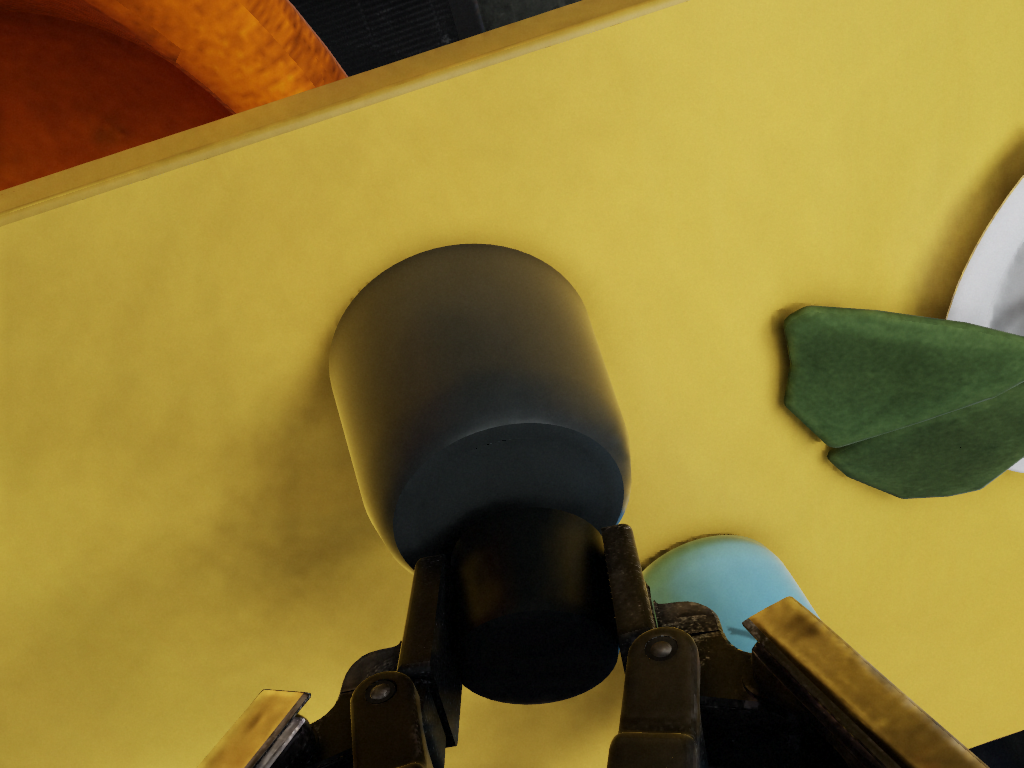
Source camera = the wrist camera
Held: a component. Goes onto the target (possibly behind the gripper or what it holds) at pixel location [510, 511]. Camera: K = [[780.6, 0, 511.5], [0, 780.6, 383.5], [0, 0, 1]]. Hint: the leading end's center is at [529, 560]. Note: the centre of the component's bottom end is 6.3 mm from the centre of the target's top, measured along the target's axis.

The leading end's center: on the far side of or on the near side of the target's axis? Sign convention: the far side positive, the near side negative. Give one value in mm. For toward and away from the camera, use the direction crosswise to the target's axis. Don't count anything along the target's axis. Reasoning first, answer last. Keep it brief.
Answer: Leading end at [529, 560], target at [510, 511]
Gap along the axis ≈ 6.3 mm
Pushed straight on, it lands at [523, 541]
Its miss has a component of 32.6 px to the far side
Scale that way ≈ 2.92 px/mm
Offset = 32.6 / 2.92 = 11.2 mm
So: 11.2

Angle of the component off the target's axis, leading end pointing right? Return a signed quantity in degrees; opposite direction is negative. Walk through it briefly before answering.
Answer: Leading end at [529, 560]
20 mm back along its center line: [535, 632]
If it were straight, that would be at [548, 627]
The difference has a component of 14.4 px left
At about 4.56 px/mm, that's 14.4 / 4.56 = 3.2 mm
Its rear end leans asin(3.2 / 20) = 9° that way, so its leading end points right
So: 9

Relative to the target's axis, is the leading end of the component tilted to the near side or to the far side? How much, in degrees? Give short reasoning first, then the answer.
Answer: Leading end at [529, 560]
20 mm back along its center line: [535, 632]
If it were straight, that would be at [548, 627]
The difference has a component of 2.6 px to the far side
At about 2.86 px/mm, that's 2.6 / 2.86 = 0.9 mm
Its rear end leans asin(0.9 / 20) = 3° that way, so its leading end points to the near side
So: Near side, 3°
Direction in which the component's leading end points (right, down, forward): [-0.05, -0.62, 0.78]
